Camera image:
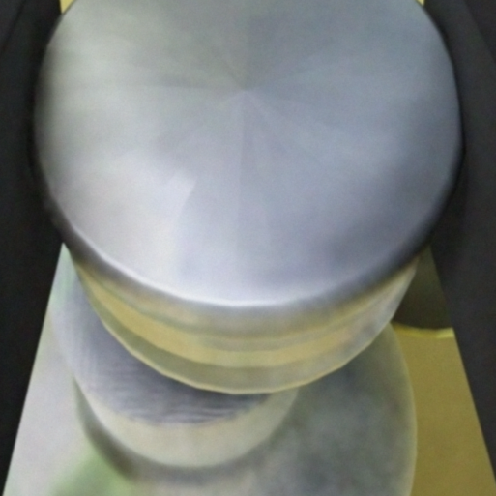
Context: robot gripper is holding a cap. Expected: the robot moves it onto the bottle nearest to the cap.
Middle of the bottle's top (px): (183, 282)
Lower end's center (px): (244, 215)
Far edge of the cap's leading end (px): (232, 65)
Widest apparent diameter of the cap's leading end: 344 px
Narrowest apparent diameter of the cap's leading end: 329 px
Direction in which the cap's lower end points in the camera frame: [0.01, 0.54, 0.84]
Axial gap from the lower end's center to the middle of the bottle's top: 18.0 mm
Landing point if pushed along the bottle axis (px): (242, 285)
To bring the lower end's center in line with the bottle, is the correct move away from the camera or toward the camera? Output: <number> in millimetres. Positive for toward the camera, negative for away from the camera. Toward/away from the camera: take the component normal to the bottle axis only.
-0.7
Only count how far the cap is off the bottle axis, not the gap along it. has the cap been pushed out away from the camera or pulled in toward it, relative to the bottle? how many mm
pulled in toward the camera, 0.7 mm
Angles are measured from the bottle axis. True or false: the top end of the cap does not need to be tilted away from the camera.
False
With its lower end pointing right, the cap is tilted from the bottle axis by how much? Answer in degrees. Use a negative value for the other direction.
0
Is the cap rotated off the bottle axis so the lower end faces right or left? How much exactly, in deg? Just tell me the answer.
0°
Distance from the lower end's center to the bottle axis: 5.9 mm
